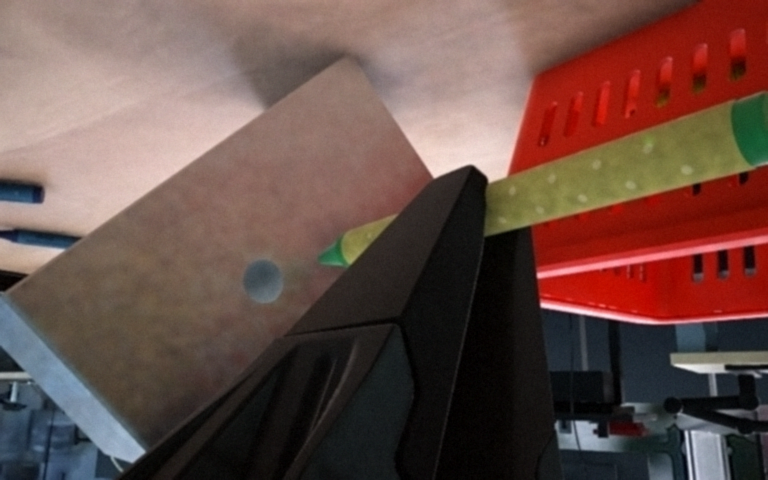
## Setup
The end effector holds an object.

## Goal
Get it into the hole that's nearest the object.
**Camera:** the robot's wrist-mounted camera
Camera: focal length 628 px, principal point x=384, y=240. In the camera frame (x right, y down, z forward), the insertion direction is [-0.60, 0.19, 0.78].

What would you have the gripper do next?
Shift the object 0.9 mm down in the image and 13.0 mm closer to the camera. Then guide it straight in.
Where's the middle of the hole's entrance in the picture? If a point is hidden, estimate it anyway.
x=263, y=281
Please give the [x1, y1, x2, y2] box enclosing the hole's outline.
[243, 259, 283, 303]
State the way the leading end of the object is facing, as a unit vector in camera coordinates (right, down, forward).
[-0.61, 0.18, 0.77]
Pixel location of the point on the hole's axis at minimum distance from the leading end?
x=271, y=278
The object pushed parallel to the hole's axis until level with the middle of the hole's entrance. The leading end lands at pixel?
x=312, y=261
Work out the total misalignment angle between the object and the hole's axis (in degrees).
1 degree
